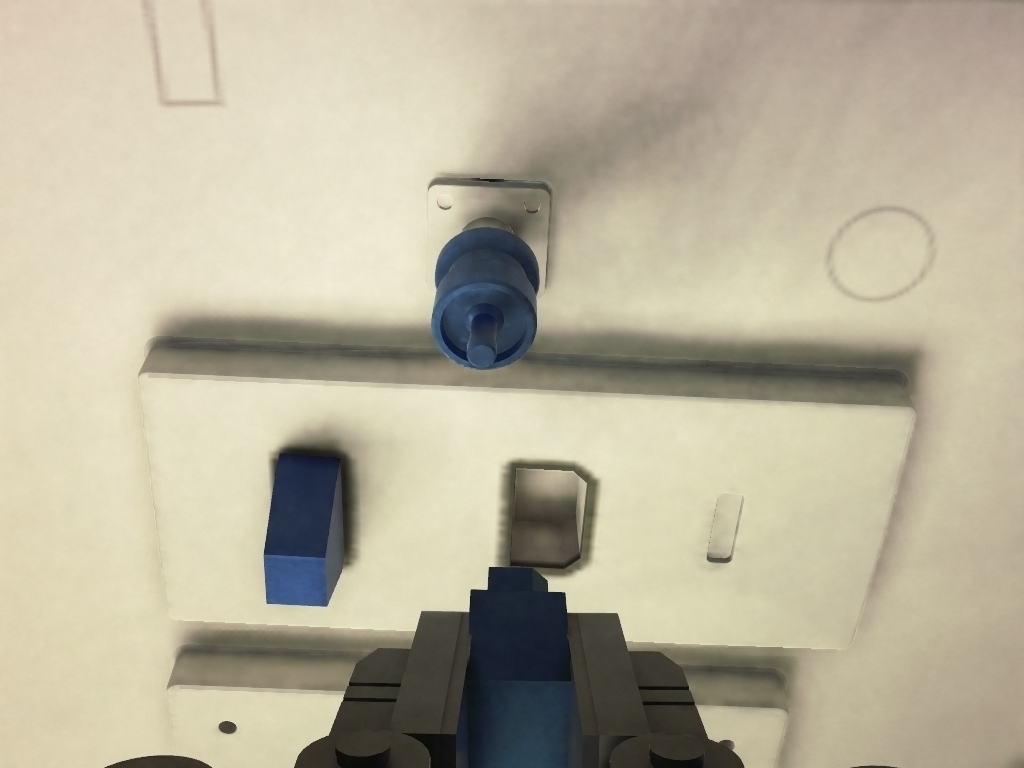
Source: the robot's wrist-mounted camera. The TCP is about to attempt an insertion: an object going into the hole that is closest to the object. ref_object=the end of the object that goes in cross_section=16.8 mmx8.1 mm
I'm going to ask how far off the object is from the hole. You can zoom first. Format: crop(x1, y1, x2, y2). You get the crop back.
crop(310, 158, 920, 768)
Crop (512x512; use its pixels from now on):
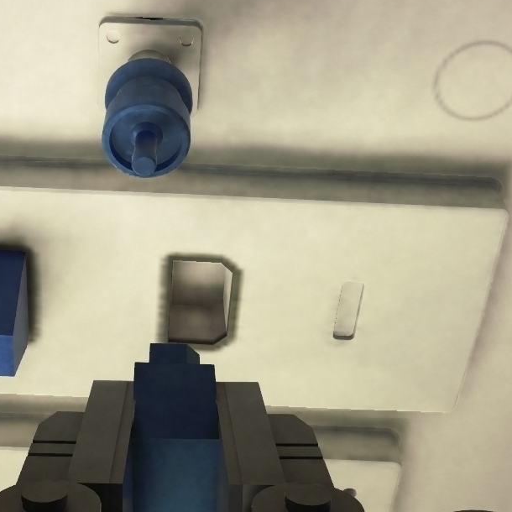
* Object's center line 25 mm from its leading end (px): (174, 495)
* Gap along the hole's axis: 30 mm
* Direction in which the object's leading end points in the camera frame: [0.00, -0.43, 0.90]
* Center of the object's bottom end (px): (173, 386)
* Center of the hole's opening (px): (199, 304)
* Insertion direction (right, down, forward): [0.00, -0.54, 0.84]
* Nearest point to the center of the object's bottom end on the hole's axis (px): (204, 421)
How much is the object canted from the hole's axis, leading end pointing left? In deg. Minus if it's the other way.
0
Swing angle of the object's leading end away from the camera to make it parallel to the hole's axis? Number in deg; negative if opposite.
-7
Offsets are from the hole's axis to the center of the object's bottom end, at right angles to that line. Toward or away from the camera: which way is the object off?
Toward the camera
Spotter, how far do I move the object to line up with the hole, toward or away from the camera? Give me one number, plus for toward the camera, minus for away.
-8 mm
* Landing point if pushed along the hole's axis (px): (173, 271)
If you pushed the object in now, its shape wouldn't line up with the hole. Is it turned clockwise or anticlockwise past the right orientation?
It's turned anticlockwise past it.
